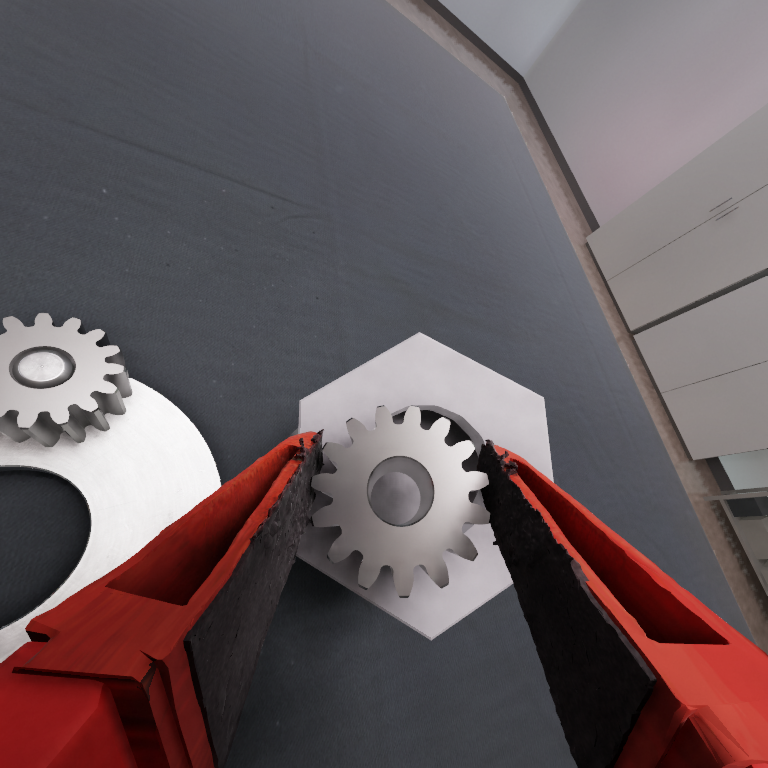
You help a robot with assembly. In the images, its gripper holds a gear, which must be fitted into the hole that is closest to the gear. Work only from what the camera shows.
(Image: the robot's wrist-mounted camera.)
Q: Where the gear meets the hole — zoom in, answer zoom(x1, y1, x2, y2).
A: zoom(260, 330, 600, 670)
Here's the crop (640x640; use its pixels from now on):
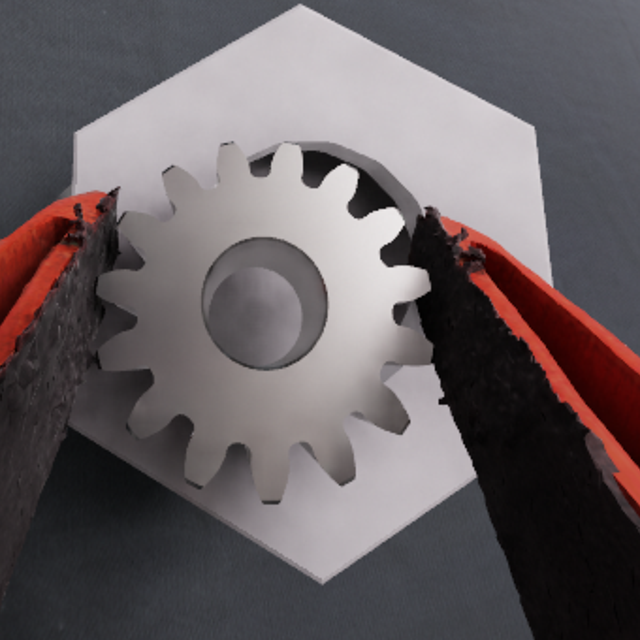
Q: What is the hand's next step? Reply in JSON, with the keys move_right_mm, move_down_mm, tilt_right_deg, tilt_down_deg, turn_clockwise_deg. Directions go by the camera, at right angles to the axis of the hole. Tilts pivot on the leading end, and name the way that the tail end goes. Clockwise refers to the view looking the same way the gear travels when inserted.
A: {"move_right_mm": 10.0, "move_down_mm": -7.0, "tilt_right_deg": -1, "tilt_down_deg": 12, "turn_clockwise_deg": 0}
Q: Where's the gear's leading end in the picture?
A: (255, 315)
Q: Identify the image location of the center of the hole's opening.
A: (310, 267)
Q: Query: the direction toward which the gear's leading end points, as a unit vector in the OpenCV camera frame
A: [-0.01, 0.40, 0.92]
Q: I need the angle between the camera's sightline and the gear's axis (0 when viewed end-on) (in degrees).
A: 5°
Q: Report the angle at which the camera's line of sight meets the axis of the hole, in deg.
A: 8°
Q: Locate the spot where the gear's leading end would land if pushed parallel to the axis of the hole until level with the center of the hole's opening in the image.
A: (253, 309)
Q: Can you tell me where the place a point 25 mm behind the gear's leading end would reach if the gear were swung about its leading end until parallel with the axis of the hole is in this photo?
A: (263, 345)
